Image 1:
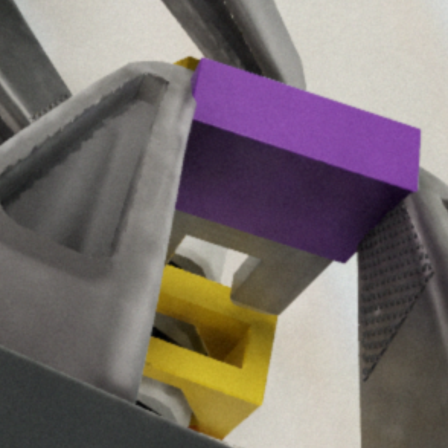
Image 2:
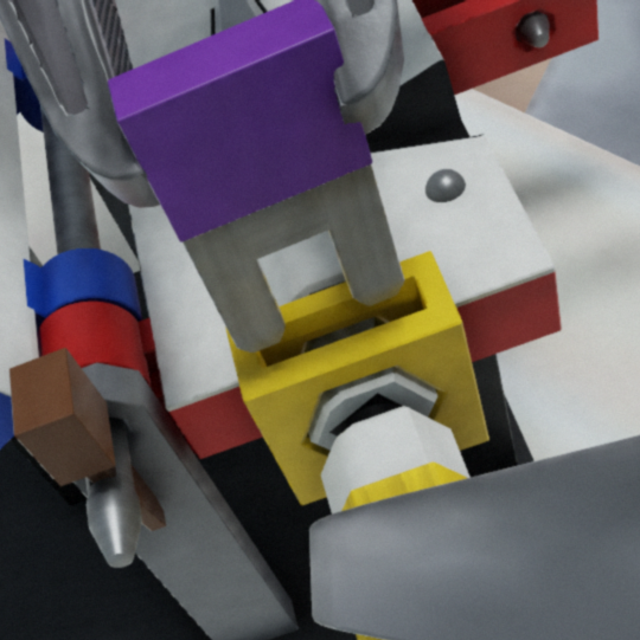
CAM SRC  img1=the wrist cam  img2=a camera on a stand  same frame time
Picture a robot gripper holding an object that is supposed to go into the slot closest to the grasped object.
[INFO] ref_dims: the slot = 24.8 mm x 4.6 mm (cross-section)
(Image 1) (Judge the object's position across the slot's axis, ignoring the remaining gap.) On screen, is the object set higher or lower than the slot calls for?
higher
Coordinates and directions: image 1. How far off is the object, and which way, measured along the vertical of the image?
2.7 mm toward the top
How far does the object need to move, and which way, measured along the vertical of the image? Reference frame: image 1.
2.7 mm toward the bottom
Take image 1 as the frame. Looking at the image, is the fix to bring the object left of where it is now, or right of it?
The fix is to bring it left.
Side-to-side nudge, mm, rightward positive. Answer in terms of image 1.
-2.6 mm
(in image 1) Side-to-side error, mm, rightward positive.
2.6 mm
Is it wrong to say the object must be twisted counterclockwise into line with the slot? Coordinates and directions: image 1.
Yes
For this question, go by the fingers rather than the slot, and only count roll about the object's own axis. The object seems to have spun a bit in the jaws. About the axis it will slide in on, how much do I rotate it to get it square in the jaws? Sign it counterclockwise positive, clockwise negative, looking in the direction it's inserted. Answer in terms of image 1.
-6.7°
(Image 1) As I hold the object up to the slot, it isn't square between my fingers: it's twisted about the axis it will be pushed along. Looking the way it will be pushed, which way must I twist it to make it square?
Clockwise
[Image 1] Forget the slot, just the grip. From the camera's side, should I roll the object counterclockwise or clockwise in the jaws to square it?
clockwise
